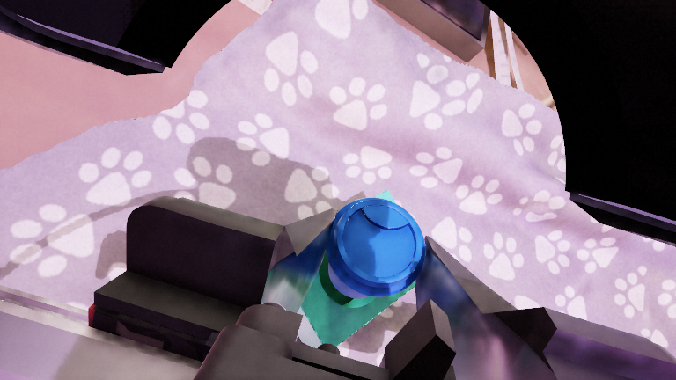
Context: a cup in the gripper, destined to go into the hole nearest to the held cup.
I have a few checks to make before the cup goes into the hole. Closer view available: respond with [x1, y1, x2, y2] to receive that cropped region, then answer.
[270, 170, 470, 370]
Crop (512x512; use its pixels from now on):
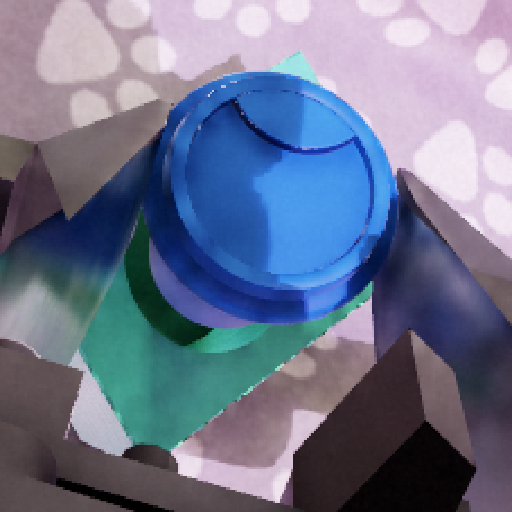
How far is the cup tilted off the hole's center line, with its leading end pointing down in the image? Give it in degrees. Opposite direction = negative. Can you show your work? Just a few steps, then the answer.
Leading end at (220, 255)
30 mm back along its center line: (258, 207)
If it were straight, that would be at (293, 242)
The difference has a component of 40.7 px up in the image
At about 6.52 px/mm, that's 40.7 / 6.52 = 6.2 mm
Its rear end leans asin(6.2 / 30) = 12° that way, so its leading end points down in the image
So: 12
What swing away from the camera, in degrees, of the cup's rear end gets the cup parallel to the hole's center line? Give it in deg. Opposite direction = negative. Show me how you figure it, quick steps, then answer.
Leading end at (220, 255)
30 mm back along its center line: (258, 207)
If it were straight, that would be at (293, 242)
The difference has a component of 25.1 px towards the camera
At about 5.79 px/mm, that's 25.1 / 5.79 = 4.3 mm
Its rear end leans asin(4.3 / 30) = 8° that way, so its leading end points away from the camera
So: 8
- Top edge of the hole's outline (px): (196, 166)
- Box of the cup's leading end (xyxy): [147, 185, 292, 330]
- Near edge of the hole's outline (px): (125, 271)
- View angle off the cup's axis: 18 degrees
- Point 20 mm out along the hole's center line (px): (255, 249)
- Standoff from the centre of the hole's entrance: 4.6 mm
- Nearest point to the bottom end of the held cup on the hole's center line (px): (221, 255)
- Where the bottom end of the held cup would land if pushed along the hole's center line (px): (211, 257)
